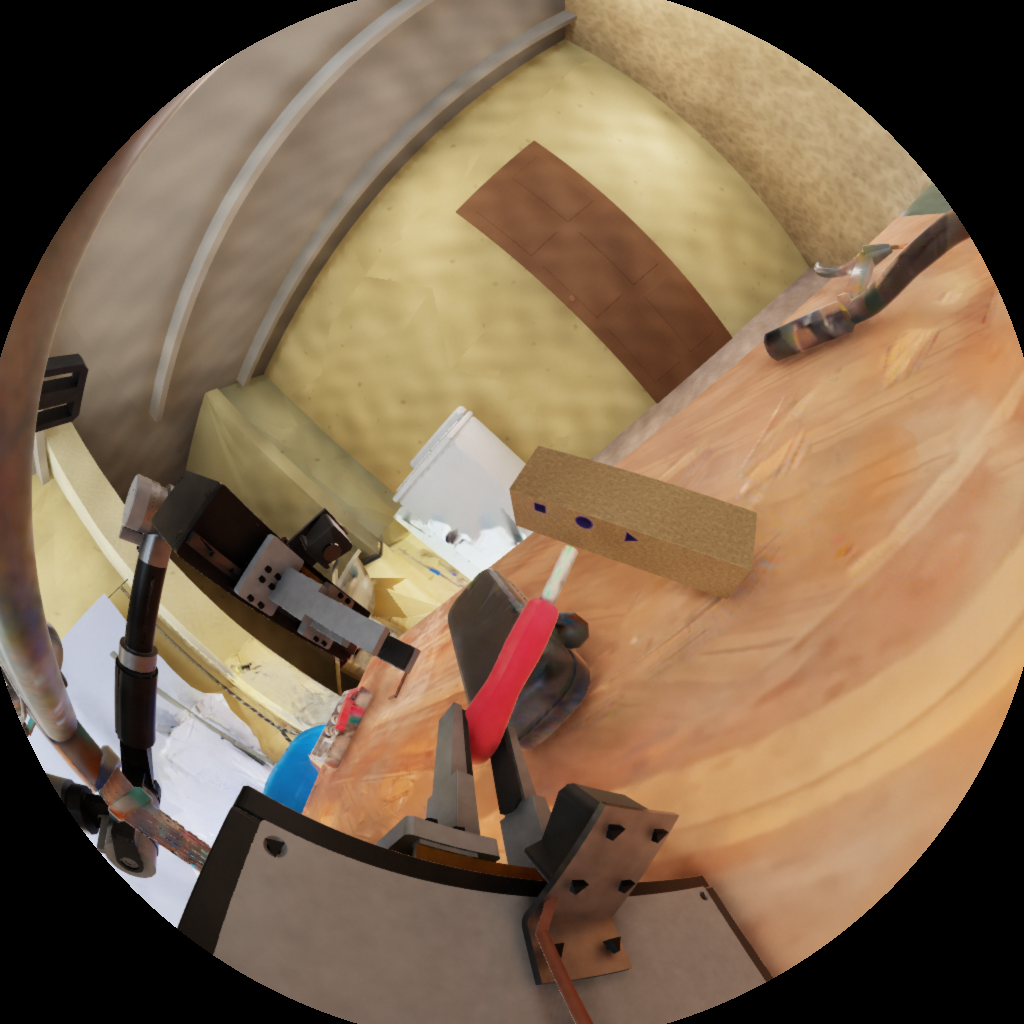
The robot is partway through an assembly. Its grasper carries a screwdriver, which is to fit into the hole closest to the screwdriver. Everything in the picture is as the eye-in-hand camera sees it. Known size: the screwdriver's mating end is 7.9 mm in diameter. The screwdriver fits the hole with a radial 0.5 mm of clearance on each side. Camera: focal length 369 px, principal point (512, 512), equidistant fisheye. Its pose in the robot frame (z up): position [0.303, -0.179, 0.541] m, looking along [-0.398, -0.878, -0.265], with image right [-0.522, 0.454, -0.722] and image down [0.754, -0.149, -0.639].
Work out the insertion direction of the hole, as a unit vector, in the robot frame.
[-0.99, -0.13, 0.00]

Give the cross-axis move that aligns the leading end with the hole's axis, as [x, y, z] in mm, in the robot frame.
[0.4, -3.2, -1.9]

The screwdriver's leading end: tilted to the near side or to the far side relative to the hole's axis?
Near side

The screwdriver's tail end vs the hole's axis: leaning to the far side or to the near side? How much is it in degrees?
Far side, 8°

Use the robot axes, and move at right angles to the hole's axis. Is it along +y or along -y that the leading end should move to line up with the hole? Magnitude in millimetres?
-y, 3 mm

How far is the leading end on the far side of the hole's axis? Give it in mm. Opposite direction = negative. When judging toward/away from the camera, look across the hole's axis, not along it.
-4

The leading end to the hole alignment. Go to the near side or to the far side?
Far side

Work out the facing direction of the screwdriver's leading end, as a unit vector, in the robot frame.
[-1.00, -0.01, 0.09]

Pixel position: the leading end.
(571, 549)

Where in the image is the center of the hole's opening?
(583, 522)

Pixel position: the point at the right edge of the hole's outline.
(591, 526)

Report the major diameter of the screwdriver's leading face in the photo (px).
16 px

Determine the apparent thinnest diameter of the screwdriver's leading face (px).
6 px

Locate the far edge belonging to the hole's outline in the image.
(581, 526)

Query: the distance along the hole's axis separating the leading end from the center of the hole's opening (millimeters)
20 mm

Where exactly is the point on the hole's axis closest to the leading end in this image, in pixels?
(569, 552)

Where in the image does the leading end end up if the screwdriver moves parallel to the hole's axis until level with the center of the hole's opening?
(585, 519)

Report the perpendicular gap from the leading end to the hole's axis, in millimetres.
4 mm
